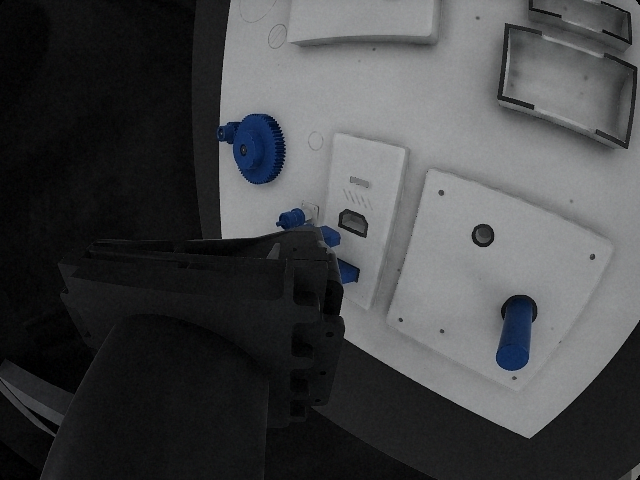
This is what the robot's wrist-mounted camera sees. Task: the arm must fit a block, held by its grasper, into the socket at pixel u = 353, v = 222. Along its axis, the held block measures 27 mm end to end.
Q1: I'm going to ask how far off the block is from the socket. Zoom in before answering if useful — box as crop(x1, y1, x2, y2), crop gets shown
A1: crop(310, 180, 410, 280)
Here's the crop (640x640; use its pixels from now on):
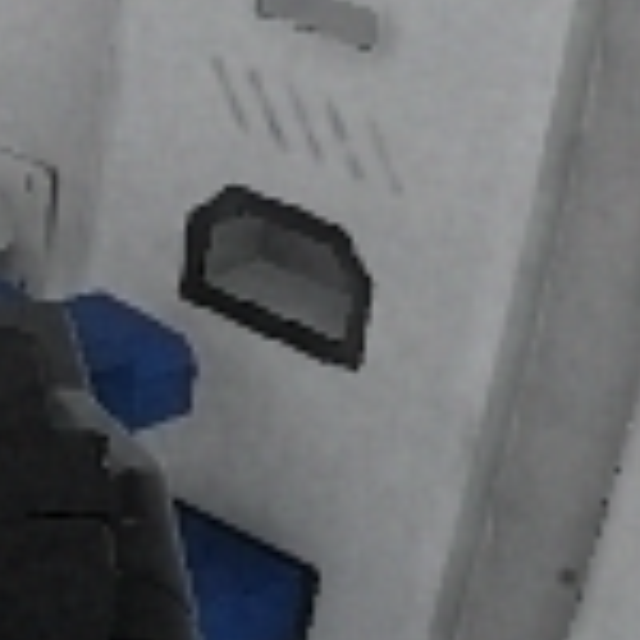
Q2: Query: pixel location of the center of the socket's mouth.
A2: (275, 271)
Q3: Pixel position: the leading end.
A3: (138, 347)
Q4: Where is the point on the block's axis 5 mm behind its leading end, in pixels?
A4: (101, 358)
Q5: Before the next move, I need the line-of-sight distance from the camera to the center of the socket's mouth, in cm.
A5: 18.0 cm
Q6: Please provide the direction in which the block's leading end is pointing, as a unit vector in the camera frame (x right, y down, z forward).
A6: [0.76, -0.24, 0.60]
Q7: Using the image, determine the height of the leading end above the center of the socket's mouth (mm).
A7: 12.9 mm
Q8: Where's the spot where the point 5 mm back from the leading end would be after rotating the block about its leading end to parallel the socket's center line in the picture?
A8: (107, 361)
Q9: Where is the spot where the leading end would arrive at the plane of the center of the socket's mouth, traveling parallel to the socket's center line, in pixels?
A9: (213, 313)
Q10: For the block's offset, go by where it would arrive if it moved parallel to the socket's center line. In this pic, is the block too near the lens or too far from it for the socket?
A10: Too far
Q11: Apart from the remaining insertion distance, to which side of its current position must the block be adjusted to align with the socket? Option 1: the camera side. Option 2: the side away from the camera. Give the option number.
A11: 1
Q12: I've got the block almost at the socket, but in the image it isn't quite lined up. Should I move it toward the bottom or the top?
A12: top
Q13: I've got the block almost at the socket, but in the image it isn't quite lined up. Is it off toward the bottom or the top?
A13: bottom
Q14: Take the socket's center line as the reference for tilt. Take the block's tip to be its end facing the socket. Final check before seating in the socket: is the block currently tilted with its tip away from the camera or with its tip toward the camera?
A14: It is tilted with its tip 8.0° toward the camera.
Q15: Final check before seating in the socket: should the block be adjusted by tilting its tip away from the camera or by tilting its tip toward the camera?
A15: It should be adjusted by tilting its tip 8.0° away from the camera.
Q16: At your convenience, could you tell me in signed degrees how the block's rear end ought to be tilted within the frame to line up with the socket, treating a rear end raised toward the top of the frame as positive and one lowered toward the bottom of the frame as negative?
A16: -5.9°
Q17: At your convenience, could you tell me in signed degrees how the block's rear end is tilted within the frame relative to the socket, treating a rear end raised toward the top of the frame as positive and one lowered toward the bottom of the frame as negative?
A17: +5.9°
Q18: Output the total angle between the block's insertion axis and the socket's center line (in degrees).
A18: 9.9°
